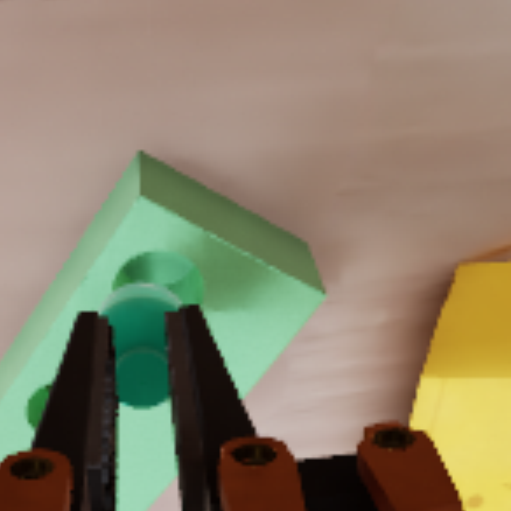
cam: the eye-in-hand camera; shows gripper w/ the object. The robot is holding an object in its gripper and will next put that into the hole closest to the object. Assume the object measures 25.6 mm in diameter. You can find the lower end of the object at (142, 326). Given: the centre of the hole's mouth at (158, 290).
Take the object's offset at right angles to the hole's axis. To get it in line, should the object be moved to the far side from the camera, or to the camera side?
To the far side from the camera, 8.0 mm.

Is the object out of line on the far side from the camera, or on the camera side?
On the camera side, 8.0 mm.

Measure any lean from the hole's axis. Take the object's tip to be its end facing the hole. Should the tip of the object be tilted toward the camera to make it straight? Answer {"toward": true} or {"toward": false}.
{"toward": true}

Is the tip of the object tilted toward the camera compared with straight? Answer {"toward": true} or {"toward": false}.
{"toward": false}

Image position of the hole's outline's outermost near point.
(157, 250)

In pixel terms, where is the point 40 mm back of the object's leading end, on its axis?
(142, 380)

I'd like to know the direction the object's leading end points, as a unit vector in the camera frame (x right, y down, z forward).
[-0.01, -0.05, 1.00]

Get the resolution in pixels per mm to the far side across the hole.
3.0

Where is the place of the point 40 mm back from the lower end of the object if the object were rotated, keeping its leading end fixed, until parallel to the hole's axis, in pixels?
(143, 427)

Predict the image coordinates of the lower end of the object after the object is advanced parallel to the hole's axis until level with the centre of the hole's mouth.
(141, 267)

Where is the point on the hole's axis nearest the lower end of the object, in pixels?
(161, 351)
